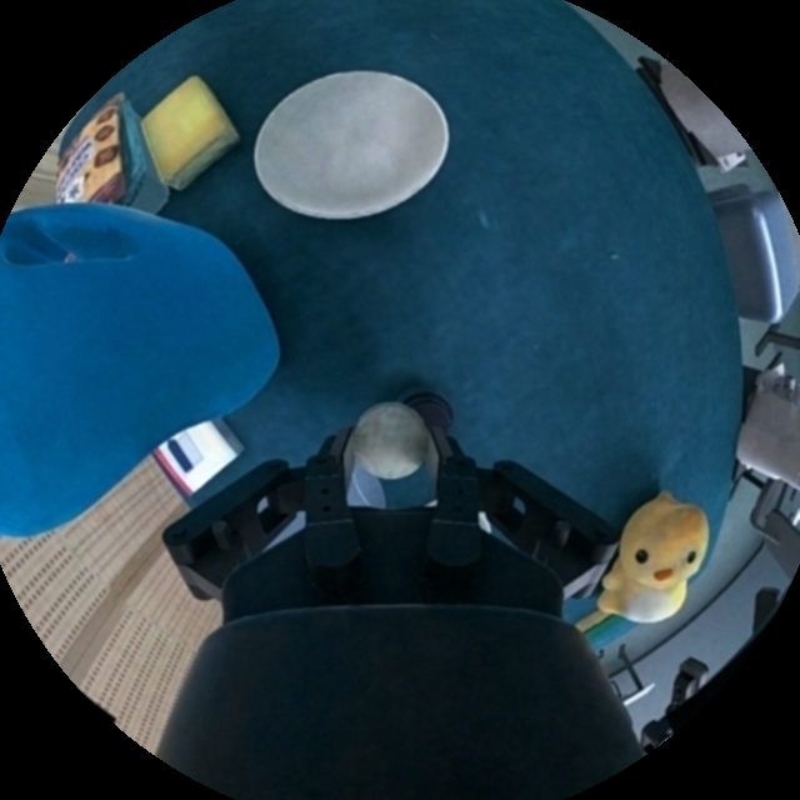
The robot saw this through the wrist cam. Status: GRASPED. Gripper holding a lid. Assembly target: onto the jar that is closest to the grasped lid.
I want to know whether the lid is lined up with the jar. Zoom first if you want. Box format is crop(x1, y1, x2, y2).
crop(300, 320, 530, 550)
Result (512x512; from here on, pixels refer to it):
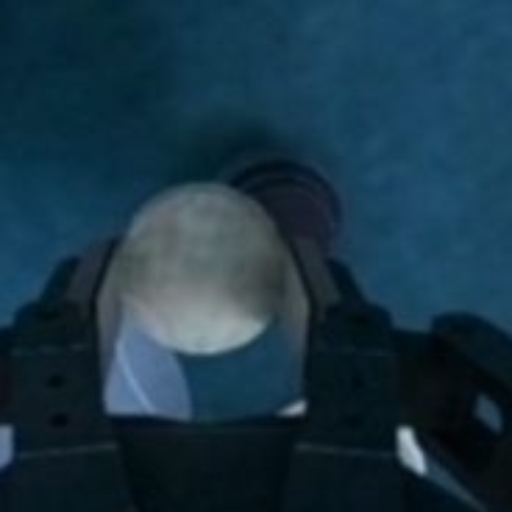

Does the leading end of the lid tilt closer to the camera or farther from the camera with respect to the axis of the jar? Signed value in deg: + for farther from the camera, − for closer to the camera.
8

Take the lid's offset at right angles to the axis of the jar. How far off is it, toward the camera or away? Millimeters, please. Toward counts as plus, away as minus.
+7.9 mm

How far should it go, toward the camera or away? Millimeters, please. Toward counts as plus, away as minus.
-7.9 mm
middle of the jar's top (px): (280, 237)
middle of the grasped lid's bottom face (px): (202, 263)
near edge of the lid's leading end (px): (191, 183)
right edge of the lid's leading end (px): (283, 252)
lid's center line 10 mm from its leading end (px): (202, 274)
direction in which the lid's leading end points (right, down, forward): [-0.03, -0.15, 0.99]
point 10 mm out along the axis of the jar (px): (284, 250)
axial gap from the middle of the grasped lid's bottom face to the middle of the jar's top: 29.3 mm
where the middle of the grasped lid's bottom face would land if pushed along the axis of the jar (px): (203, 221)
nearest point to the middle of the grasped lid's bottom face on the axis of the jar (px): (292, 280)
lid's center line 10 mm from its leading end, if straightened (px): (201, 280)
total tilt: 8°
